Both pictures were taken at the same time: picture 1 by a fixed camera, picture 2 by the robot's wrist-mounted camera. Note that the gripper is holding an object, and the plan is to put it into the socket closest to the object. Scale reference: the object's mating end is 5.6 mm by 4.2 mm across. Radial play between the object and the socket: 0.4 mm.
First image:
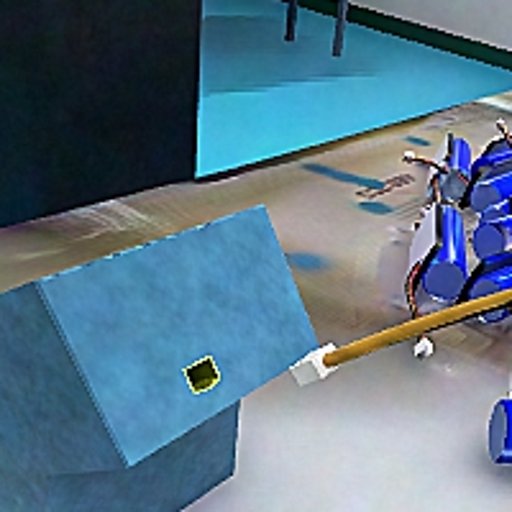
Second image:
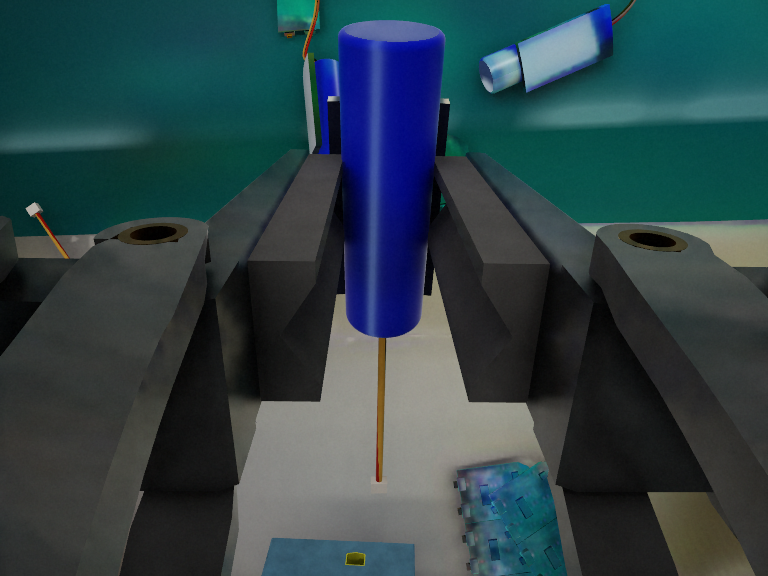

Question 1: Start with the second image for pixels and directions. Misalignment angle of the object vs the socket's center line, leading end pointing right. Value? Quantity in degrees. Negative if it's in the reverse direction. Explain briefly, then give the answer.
Leading end at x=378, y=489
50 mm back along its center line: x=381, y=391
If it were straight, that would be at x=380, y=365
The difference has a component of 0.1 px right
At about 3.37 px/mm, that's 0.1 / 3.37 = 0.0 mm
Its tail end leans asin(0.0 / 50) = 0° that way
Answer: 0

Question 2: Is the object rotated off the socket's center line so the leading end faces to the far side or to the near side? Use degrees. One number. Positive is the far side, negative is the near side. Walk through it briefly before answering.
If it were straight, the object would be seen about 45° from end-on
It's seen about 32° from end-on
Its tail end leans 45 - 32 = 13° to the near side, so its leading end points to the far side
Answer: 13

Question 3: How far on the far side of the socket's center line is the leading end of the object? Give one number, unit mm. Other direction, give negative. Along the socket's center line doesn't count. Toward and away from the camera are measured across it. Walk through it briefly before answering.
The second image: leading end at x=378, y=489, socket at x=355, y=558
The first image: leading end at x=306, y=370, socket at x=203, y=375
Let g be the gap along the axis, d the offset away from the second image's camera, and s the offset to the right in the second image
s ≈ 8.2 mm
In the second image it looks 21.1 mm out along the axis: 0.63 g + 0.78 d - 0.02 s = 21.1
In the first image it looks 2.1 mm across the axis (down is positive): 0.95 d + 0.31 s = 2.1
Solving: g = 34.3 mm, d = -0.5 mm
Answer: -0.5
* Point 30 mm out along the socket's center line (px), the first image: x=317, y=354
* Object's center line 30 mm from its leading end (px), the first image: x=446, y=294
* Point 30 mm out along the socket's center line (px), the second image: x=355, y=498
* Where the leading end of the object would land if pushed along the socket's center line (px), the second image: x=377, y=559
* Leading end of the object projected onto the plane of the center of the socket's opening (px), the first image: x=170, y=394
